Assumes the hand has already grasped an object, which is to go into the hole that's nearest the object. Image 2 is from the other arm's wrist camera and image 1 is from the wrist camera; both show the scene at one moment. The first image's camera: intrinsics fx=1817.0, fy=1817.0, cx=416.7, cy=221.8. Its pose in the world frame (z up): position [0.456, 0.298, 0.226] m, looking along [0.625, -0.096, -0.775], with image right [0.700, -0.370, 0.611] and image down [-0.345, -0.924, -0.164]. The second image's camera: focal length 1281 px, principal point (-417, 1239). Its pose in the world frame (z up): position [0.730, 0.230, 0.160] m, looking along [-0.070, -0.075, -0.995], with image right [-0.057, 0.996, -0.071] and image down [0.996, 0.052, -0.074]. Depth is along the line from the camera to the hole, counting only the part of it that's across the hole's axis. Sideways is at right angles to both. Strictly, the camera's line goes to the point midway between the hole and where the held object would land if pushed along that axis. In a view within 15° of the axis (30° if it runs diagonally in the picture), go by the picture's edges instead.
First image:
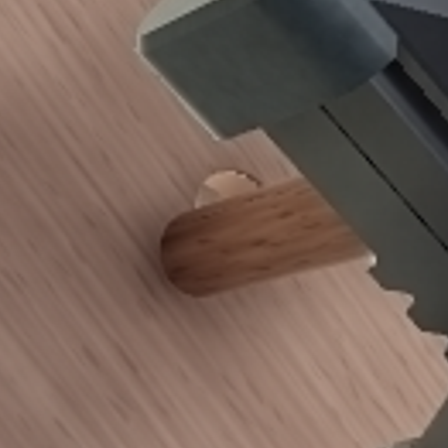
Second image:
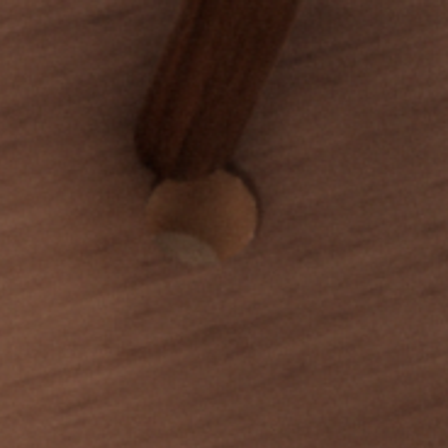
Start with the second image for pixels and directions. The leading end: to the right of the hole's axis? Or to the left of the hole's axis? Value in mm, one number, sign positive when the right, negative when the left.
-5.4
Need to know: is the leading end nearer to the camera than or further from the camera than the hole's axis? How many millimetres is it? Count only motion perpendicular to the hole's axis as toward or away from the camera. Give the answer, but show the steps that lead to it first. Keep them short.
The second image: leading end at (184, 139), hole at (204, 209)
The first image: leading end at (196, 254), hole at (236, 215)
Let g be the gap along the axis, d the offset away from the second image's camera, and s the offset to the right in the second image
s ≈ -5.4 mm
In the second image it looks 5.1 mm out along the axis: 0.71 g + 0.71 d + 0.01 s = 5.1
In the first image it looks -6.7 mm out along the axis: 0.56 g - 0.8 d + 0.22 s = -6.7
Solving: g = 0.2 mm, d = 7.0 mm
Final answer: further, 7.0 mm
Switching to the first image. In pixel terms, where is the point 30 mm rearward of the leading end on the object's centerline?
(319, 220)
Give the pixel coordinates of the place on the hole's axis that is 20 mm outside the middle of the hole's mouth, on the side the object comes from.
(319, 190)
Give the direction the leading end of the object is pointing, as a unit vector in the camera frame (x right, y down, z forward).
[-0.60, 0.15, 0.79]
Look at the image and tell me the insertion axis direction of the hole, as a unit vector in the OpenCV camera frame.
[-0.61, 0.16, 0.77]
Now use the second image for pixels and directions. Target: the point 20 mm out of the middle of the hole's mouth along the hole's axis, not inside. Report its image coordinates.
(286, 35)
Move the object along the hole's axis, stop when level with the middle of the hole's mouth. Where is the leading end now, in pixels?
(183, 141)
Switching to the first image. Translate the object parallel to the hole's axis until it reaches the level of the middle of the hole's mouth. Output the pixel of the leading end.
(195, 254)
